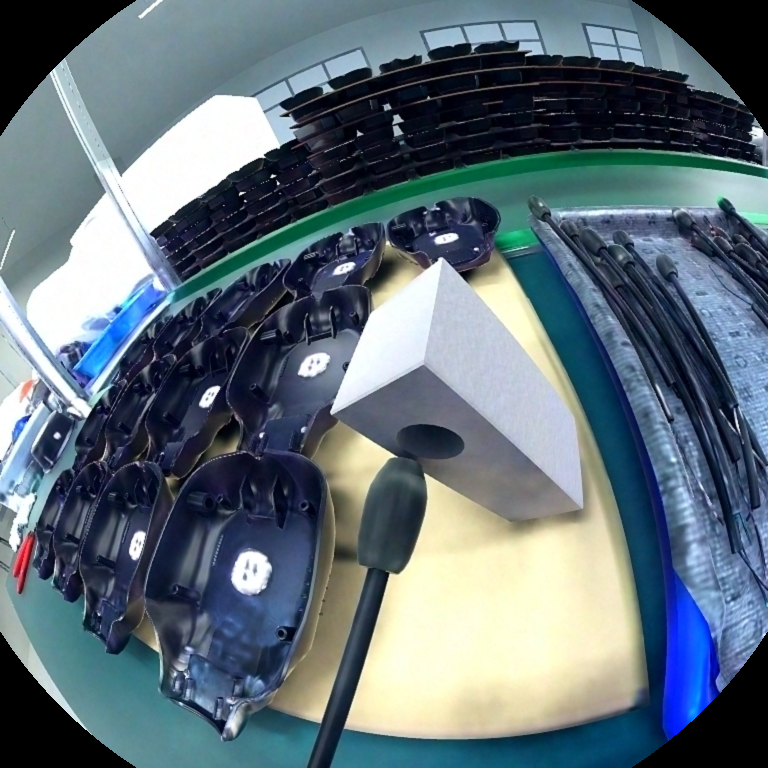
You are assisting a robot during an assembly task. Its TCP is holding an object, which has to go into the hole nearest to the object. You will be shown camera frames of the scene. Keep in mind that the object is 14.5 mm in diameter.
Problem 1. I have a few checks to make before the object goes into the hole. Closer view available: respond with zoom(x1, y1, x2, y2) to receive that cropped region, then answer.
zoom(260, 410, 550, 700)
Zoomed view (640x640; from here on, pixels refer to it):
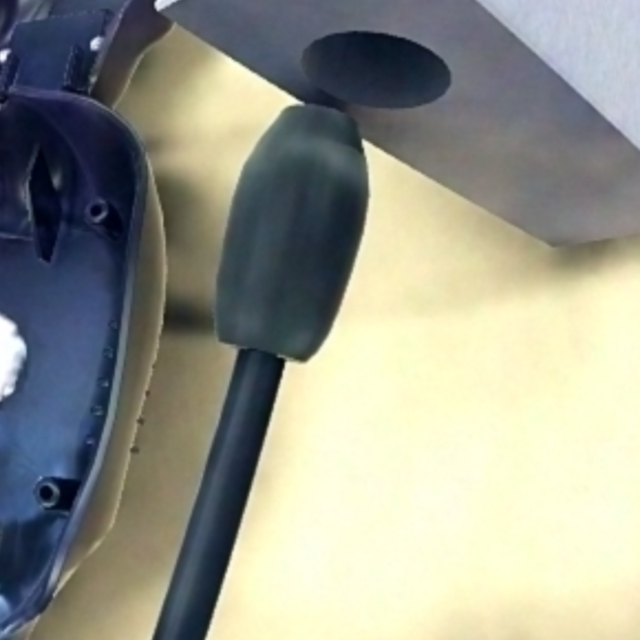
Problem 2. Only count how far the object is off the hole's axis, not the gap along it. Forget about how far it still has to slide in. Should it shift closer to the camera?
Yes
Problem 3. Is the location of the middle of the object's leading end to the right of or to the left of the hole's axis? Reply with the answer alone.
Left
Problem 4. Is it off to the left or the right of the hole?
left
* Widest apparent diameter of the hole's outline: 151 px
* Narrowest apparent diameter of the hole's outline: 74 px
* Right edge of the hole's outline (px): (450, 86)
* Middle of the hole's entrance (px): (375, 73)
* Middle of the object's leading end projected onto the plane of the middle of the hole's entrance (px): (322, 109)
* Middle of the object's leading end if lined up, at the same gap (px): (373, 88)
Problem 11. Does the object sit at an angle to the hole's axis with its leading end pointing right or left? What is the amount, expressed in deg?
0°
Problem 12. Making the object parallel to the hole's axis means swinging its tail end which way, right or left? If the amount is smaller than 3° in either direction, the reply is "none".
none
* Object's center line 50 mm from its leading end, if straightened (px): (210, 564)
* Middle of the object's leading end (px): (319, 122)
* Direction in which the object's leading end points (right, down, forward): [0.23, -0.77, 0.60]
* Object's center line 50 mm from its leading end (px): (208, 561)
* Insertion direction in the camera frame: [0.22, -0.75, 0.62]
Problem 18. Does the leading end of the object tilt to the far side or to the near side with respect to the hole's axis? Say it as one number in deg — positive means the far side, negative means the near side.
-1
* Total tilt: 1°
